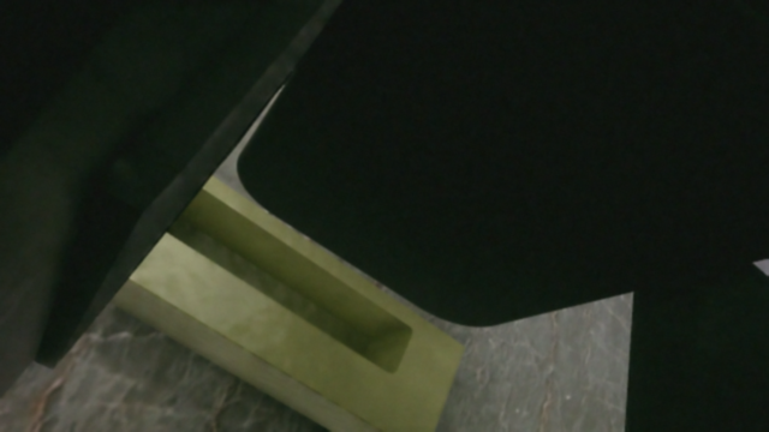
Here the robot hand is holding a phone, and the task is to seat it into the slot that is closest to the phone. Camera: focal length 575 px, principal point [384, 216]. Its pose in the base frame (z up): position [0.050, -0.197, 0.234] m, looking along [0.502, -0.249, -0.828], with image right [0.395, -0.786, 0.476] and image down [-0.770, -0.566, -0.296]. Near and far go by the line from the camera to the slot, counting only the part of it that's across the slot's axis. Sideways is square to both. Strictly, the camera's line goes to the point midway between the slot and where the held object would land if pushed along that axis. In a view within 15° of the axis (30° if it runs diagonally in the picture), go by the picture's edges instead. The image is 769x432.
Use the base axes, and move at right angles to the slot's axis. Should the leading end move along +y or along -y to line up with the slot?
+y
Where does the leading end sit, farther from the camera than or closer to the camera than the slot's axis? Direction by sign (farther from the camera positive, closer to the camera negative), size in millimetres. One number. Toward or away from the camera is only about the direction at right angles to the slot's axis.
+10.8
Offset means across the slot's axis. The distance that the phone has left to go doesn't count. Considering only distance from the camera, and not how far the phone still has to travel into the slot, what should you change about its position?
Move it closer to the camera
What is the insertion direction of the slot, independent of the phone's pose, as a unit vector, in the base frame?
[0.00, 0.00, -1.00]
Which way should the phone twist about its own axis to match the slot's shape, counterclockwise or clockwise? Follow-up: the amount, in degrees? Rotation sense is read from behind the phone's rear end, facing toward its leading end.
clockwise, 2°
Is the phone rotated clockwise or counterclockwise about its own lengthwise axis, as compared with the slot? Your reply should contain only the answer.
counterclockwise
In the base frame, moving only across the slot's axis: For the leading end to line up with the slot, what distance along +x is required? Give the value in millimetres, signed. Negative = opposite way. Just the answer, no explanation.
-9.4
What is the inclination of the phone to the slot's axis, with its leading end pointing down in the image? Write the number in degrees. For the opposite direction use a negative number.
+1
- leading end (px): [357, 246]
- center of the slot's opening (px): [295, 281]
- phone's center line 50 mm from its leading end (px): [468, 177]
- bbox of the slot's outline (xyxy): [154, 179, 414, 376]
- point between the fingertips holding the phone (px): [557, 97]
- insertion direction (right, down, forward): [-0.48, 0.30, 0.83]
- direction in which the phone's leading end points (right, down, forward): [-0.47, 0.31, 0.83]
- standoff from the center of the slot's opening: 21.5 mm
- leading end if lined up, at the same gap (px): [324, 264]
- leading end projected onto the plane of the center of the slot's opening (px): [325, 265]
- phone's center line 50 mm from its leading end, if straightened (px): [470, 181]
